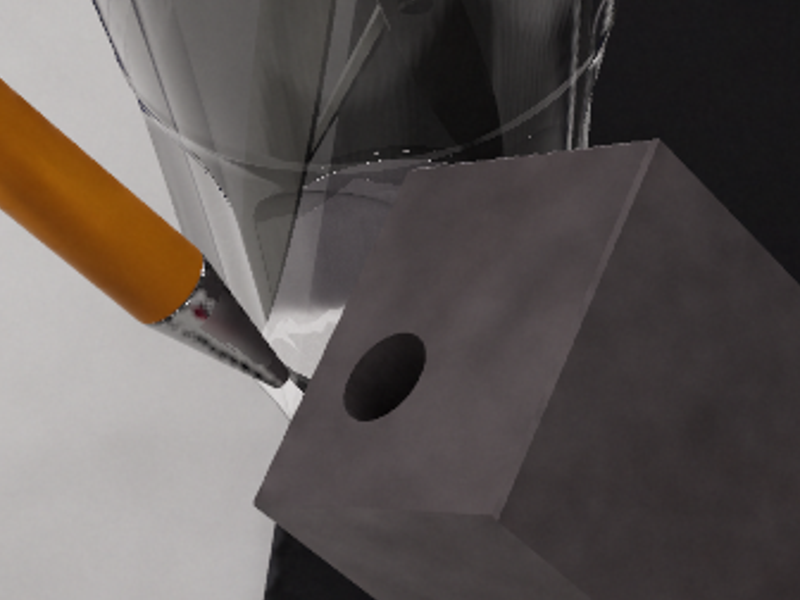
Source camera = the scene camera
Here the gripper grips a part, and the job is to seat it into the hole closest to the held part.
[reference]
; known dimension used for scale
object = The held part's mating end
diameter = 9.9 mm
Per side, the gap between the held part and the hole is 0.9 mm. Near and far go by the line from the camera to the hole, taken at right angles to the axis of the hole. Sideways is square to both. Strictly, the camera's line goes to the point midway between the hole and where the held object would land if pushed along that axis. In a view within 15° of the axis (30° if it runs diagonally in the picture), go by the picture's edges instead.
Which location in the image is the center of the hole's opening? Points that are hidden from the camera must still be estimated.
(384, 376)

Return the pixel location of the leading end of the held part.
(282, 380)

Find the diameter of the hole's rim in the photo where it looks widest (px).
104

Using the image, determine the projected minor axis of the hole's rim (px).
60

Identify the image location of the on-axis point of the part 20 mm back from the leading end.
(156, 276)

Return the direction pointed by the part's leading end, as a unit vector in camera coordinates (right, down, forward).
[0.67, 0.55, 0.49]

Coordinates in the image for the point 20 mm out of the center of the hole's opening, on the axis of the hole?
(267, 277)

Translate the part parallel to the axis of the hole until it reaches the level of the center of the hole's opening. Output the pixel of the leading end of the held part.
(351, 436)

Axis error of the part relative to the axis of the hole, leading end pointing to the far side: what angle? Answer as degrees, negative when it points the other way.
-1

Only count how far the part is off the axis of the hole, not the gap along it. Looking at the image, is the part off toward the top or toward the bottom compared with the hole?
It's off toward the bottom of the image.
